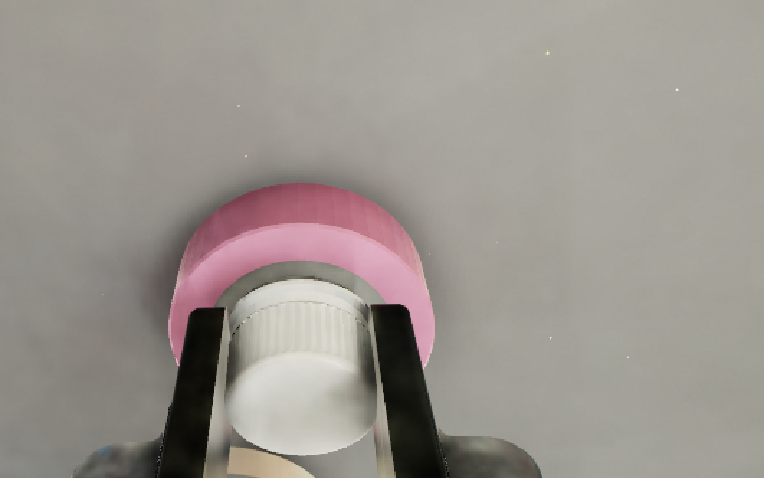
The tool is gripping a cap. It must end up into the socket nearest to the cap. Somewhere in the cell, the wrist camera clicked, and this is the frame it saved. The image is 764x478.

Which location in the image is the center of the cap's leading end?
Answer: [300, 333]
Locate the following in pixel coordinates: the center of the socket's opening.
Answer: [300, 337]
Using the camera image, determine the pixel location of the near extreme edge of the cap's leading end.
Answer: [300, 277]
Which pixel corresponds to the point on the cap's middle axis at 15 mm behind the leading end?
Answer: [302, 403]
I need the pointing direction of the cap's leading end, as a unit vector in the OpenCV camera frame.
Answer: [0.02, -0.57, 0.82]
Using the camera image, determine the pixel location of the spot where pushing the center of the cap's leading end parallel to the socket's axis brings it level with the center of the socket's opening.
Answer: [300, 299]
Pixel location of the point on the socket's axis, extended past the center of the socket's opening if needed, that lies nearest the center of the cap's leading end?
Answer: [301, 373]
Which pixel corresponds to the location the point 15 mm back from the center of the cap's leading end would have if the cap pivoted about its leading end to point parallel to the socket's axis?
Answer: [301, 395]
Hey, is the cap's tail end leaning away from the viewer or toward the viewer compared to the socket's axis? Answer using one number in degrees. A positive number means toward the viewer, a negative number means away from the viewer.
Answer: -8
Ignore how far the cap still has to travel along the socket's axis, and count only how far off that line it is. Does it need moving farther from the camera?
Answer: Yes.
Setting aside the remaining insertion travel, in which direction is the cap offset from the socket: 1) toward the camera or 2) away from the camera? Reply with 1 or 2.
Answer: 1
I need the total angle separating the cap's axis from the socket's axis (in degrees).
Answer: 8 deg
